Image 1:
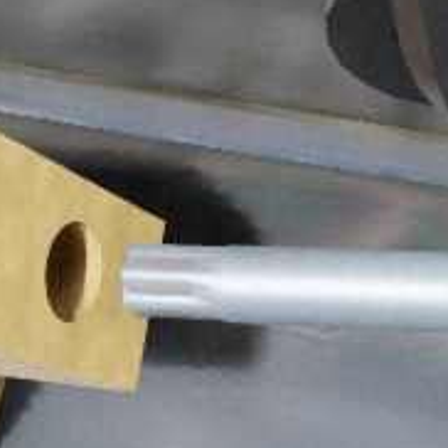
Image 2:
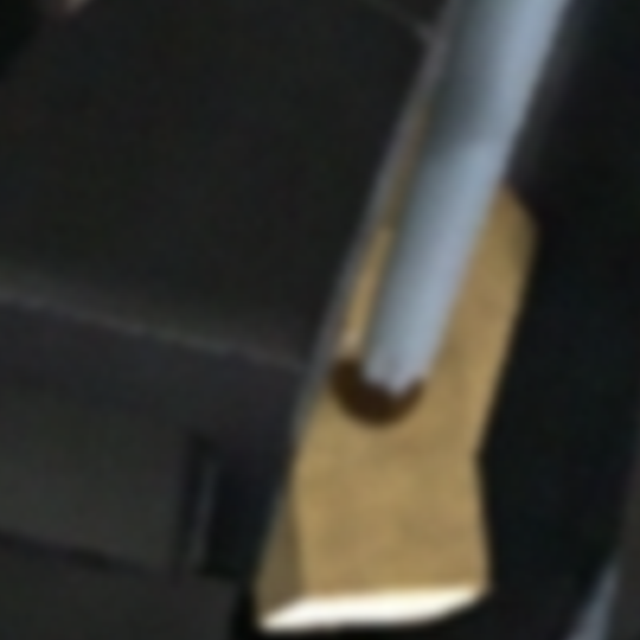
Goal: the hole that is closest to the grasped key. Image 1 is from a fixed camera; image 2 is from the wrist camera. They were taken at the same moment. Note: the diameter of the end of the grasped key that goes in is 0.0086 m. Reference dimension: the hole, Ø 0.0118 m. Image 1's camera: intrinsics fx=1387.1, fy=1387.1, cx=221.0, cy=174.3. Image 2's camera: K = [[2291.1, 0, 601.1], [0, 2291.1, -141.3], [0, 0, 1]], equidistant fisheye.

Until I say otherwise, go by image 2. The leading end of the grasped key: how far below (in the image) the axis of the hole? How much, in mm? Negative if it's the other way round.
-0.5

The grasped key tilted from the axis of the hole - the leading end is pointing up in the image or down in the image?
Down

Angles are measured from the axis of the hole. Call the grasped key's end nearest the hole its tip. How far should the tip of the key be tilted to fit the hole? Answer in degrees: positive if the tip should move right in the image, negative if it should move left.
-6°

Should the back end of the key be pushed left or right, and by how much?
Right, 6°
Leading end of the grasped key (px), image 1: (129, 279)
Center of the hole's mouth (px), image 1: (74, 272)
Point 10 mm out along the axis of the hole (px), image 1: (149, 278)
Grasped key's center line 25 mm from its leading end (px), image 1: (347, 289)
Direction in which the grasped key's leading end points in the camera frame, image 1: [-0.96, -0.02, 0.27]
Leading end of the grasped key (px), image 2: (391, 361)
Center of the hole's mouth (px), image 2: (376, 378)
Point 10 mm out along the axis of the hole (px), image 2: (395, 360)
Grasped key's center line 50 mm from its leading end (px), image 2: (460, 159)
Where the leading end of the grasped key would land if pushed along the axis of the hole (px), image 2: (378, 373)
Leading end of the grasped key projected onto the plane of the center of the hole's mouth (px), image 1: (76, 275)

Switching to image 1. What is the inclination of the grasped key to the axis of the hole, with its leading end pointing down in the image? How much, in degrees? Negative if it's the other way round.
+2

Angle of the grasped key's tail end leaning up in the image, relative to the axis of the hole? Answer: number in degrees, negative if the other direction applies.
+2
